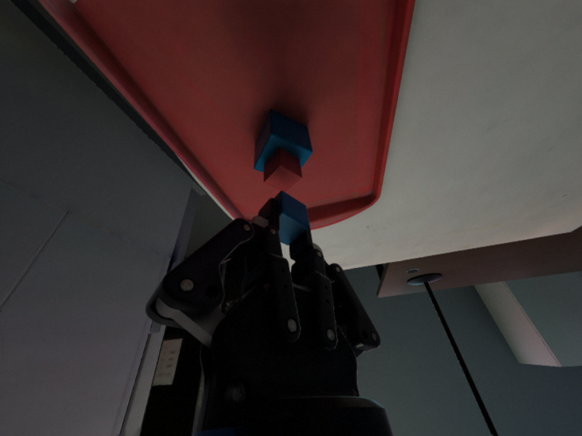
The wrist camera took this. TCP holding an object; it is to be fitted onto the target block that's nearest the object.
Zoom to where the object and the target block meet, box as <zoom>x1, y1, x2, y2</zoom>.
<zoom>220, 140, 350, 270</zoom>
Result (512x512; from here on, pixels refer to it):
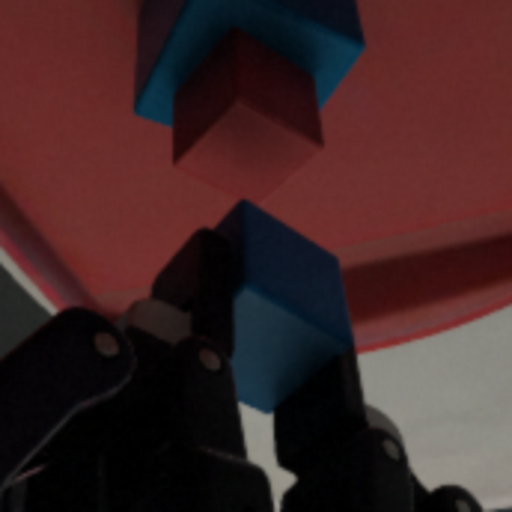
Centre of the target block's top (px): (248, 158)
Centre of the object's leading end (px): (253, 266)
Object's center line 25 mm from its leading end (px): (257, 341)
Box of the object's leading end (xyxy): [166, 193, 341, 329]
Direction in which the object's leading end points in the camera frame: [-0.06, -0.67, 0.74]
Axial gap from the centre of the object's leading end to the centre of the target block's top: 35 mm
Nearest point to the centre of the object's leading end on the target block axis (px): (255, 265)
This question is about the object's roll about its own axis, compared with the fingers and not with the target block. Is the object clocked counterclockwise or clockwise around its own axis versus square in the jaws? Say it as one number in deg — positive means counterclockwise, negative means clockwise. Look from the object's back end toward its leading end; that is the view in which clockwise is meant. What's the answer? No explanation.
-0.7
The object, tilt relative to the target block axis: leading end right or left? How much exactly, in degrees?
Right, 0.5 degrees
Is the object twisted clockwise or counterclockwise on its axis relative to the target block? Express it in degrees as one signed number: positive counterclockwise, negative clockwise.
-0.3
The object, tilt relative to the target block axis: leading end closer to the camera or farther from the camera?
Farther
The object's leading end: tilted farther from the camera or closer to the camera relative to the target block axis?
Farther
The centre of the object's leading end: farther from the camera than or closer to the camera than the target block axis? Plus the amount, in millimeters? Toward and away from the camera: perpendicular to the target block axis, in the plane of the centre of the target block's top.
0 mm
